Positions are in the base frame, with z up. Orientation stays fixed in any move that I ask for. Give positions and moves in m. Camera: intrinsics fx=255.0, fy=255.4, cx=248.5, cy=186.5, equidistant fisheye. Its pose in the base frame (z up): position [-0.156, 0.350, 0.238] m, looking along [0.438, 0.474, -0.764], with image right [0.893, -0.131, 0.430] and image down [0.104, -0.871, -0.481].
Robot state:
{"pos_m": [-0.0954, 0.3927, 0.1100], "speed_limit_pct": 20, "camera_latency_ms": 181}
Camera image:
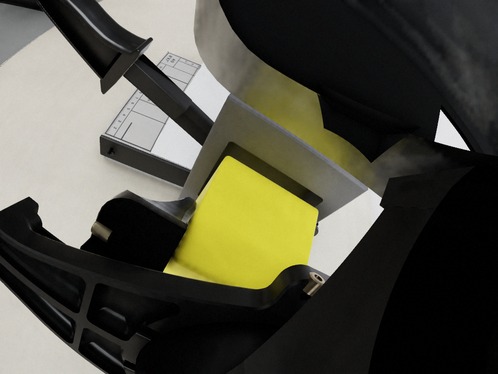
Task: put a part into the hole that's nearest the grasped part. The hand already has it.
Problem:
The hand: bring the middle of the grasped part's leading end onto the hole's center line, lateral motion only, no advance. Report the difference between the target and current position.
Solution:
[-0.0011, 0.0006, 0.0034]
